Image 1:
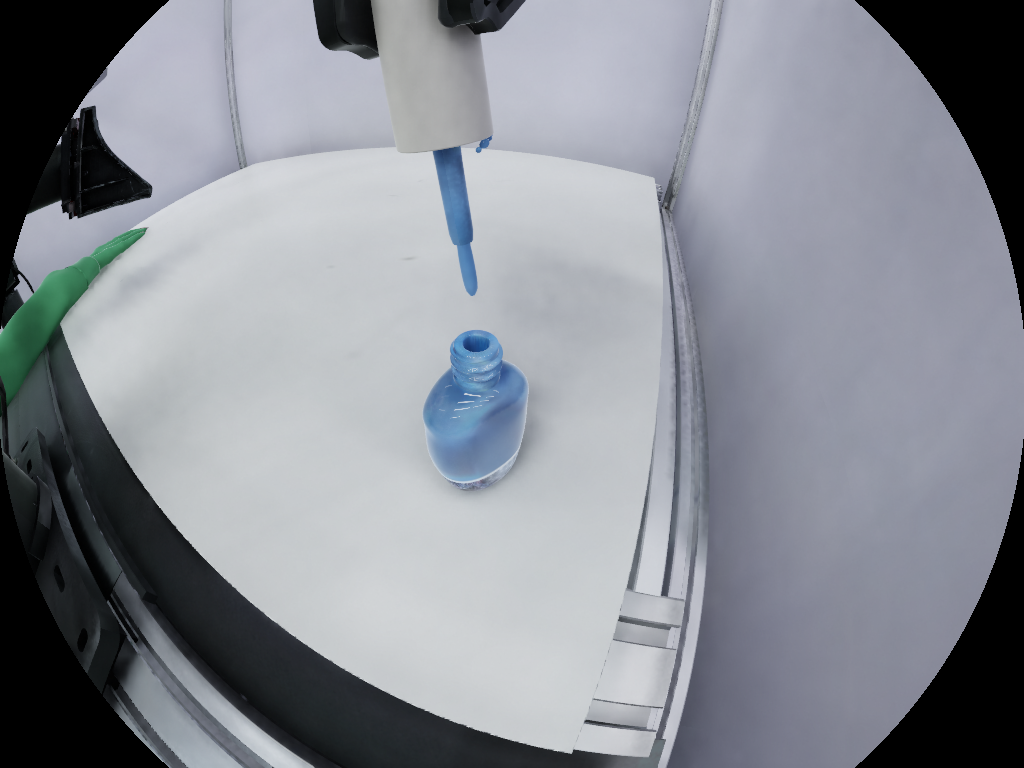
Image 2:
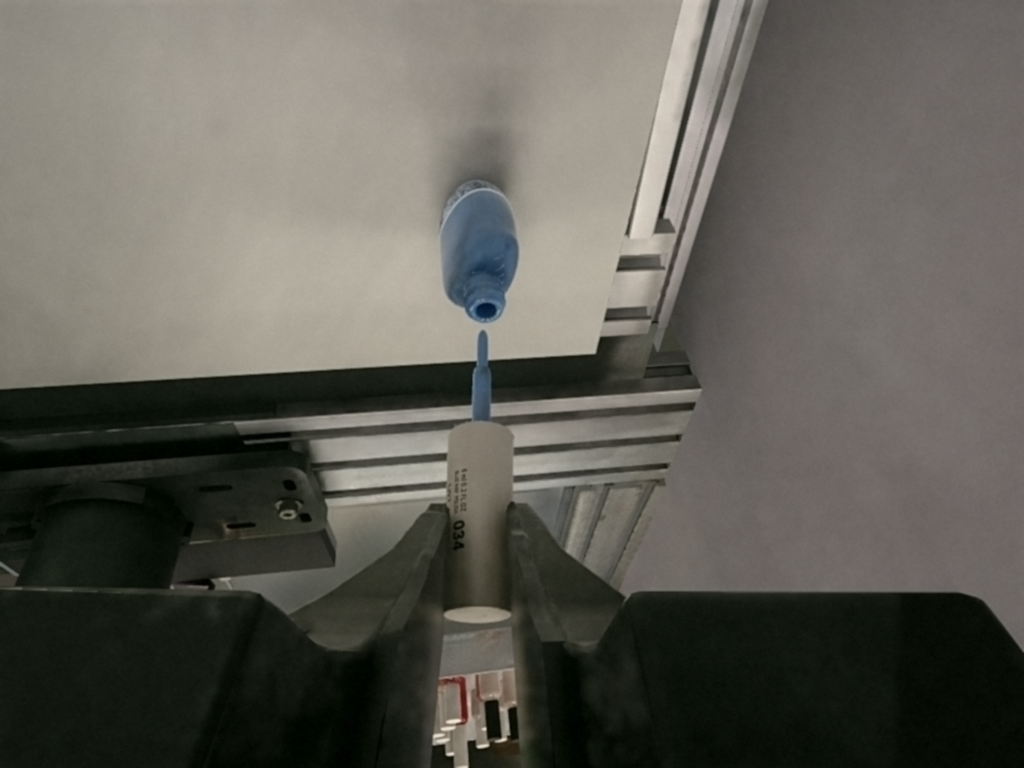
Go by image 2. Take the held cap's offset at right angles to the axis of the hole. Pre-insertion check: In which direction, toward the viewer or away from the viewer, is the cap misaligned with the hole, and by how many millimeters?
Toward the viewer, 2.8 mm

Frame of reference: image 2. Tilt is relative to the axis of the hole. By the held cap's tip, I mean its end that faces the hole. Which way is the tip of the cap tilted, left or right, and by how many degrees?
Right, 6 degrees

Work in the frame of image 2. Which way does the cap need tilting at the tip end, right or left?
Left

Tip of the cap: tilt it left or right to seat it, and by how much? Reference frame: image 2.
Left by 6°

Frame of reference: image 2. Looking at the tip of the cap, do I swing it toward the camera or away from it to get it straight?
Away

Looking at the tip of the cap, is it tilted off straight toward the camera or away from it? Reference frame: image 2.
Toward

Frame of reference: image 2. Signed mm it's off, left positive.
1.7 mm

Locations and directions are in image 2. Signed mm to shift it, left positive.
-1.7 mm
